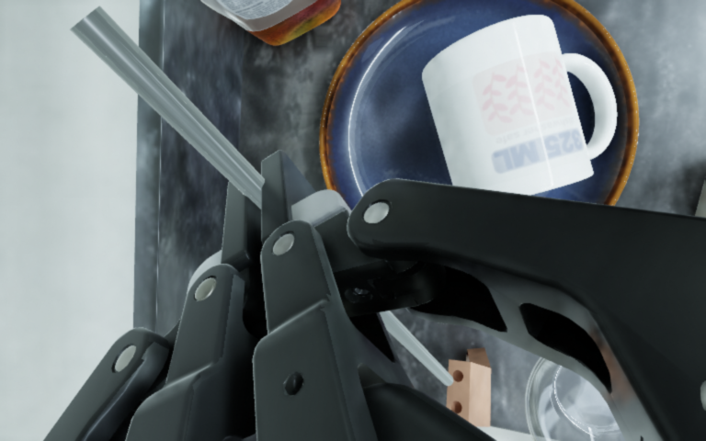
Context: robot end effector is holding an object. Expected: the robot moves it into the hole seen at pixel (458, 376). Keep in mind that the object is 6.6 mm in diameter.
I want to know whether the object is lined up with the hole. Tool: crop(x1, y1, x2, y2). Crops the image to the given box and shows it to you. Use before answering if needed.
crop(400, 320, 500, 420)
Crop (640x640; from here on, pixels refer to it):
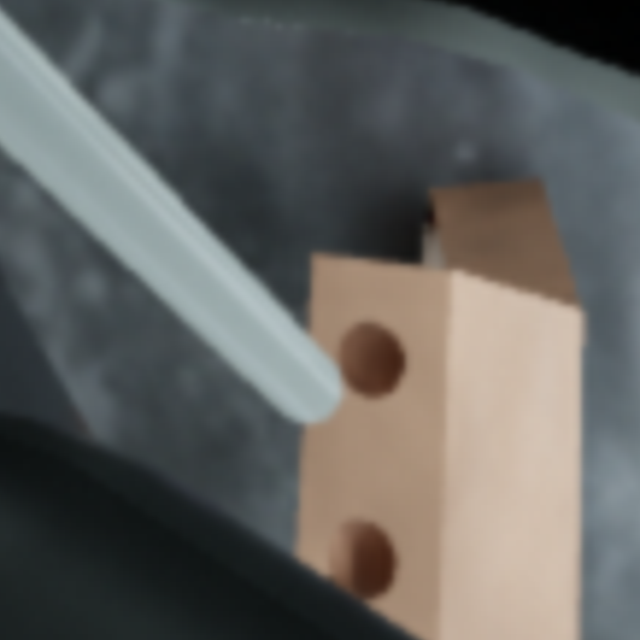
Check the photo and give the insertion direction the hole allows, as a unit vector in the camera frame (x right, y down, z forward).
[0.62, 0.39, 0.68]
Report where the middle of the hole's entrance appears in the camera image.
(371, 359)
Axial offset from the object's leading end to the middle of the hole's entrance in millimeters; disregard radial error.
27.2 mm
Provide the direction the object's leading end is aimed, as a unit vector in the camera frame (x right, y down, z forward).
[0.46, 0.58, 0.68]
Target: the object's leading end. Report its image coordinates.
(306, 385)
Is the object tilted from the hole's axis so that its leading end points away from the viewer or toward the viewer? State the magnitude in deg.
8° away
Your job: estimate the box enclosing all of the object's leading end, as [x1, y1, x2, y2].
[271, 348, 342, 423]
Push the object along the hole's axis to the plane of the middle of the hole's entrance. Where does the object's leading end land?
(426, 411)
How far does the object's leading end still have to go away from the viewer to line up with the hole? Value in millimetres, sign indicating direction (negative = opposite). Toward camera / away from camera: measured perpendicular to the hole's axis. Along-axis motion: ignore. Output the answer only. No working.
6.3
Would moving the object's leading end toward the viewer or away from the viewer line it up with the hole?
Away
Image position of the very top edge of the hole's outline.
(375, 322)
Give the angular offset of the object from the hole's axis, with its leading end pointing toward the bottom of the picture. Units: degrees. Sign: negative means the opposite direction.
12
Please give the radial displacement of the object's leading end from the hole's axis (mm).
7.3
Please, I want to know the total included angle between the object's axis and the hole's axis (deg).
14
